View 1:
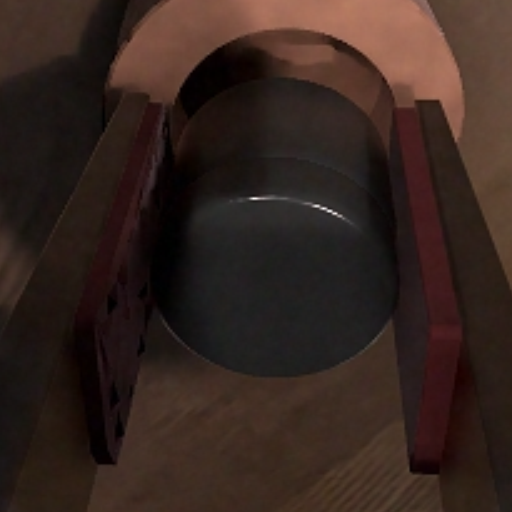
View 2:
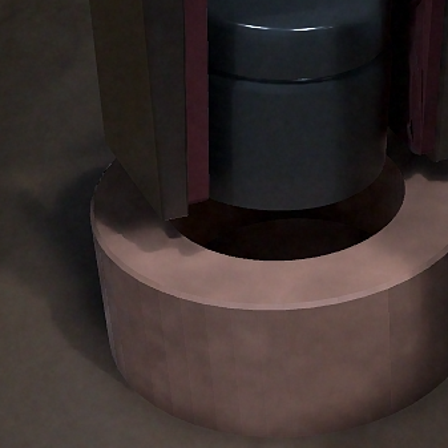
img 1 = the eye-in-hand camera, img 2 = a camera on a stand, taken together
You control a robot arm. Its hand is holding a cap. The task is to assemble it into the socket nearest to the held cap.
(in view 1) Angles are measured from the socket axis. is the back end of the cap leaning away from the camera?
no
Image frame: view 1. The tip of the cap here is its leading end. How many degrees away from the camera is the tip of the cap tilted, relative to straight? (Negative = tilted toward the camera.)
2°
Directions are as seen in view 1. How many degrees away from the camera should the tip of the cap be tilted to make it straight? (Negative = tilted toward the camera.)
-2°
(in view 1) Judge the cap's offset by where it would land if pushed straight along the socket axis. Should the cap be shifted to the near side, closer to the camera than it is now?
Yes
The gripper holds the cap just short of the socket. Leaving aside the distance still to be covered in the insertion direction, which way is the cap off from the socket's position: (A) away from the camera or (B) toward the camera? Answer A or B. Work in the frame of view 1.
A
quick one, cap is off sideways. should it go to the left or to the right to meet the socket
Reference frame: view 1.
to the right
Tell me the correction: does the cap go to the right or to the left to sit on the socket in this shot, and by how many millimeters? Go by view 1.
To the right, 1.0 millimeters
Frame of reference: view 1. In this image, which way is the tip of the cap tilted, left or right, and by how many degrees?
Right, 4 degrees
